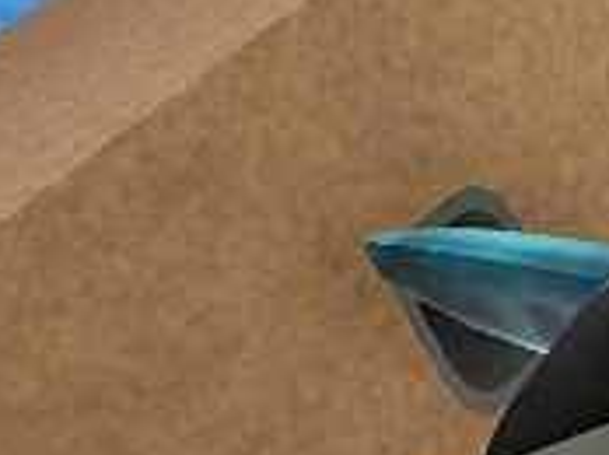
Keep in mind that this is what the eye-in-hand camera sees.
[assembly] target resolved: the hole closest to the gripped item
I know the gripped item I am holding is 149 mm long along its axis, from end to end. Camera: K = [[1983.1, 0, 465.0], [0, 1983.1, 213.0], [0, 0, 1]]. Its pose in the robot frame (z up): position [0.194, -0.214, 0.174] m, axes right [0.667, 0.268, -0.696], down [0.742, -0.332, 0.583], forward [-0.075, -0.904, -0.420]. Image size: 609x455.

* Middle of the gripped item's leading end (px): (379, 257)
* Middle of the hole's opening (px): (481, 301)
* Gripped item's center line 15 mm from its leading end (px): (514, 289)
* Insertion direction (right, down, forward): [-0.57, -0.10, 0.81]
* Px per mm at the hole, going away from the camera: 11.4
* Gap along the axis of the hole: 3.8 mm
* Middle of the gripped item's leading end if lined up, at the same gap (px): (513, 308)
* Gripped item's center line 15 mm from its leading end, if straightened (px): (515, 286)
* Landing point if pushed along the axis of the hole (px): (348, 251)
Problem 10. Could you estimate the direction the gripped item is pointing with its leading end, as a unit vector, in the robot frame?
[-0.52, -0.85, -0.01]
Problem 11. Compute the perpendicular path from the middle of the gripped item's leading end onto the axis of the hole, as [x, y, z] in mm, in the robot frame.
[8.2, -4.9, -7.0]
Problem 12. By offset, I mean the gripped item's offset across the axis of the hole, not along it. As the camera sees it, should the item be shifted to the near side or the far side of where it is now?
the far side
